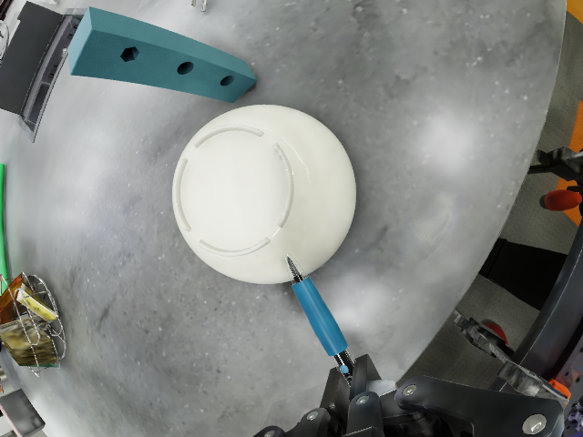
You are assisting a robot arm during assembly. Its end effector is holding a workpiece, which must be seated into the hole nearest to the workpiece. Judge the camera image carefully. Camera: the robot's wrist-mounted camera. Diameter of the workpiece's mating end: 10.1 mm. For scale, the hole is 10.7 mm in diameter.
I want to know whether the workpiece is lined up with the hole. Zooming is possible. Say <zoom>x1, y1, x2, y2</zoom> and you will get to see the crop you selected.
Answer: <zoom>100, 20, 430, 350</zoom>
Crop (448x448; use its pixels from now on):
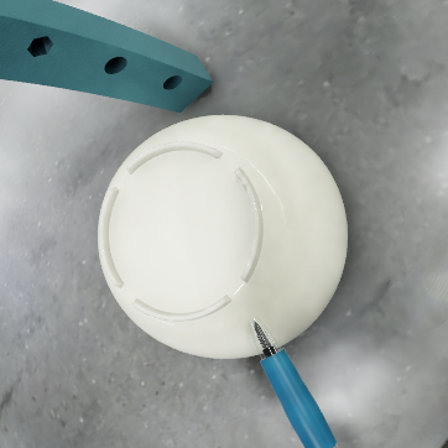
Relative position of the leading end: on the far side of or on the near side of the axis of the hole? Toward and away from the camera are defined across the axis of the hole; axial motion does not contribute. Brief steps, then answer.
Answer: Leading end at [252, 318], hole at [115, 65]
Gap along the axis ≈ 123.7 mm
Pushed straight in, it lands at [120, 66]
Its miss has a component of 2.8 px to the far side
Scale that way ≈ 1.41 px/mm
Offset = 2.8 / 1.41 = 2.0 mm
Answer: far side
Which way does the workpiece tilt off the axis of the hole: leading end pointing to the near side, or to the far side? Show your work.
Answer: Leading end at [252, 318]
50 mm back along its center line: [317, 439]
If it were straight, that would be at [317, 435]
The difference has a component of 3.4 px to the near side
At about 0.96 px/mm, that's 3.4 / 0.96 = 3.5 mm
Its back end leans asin(3.5 / 50) = 4° that way, so its leading end points to the far side
Answer: far side
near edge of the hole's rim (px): [112, 58]
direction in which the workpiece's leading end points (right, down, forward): [-0.47, -0.87, 0.16]
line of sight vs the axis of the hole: 48°
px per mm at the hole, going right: 2.3
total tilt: 4°
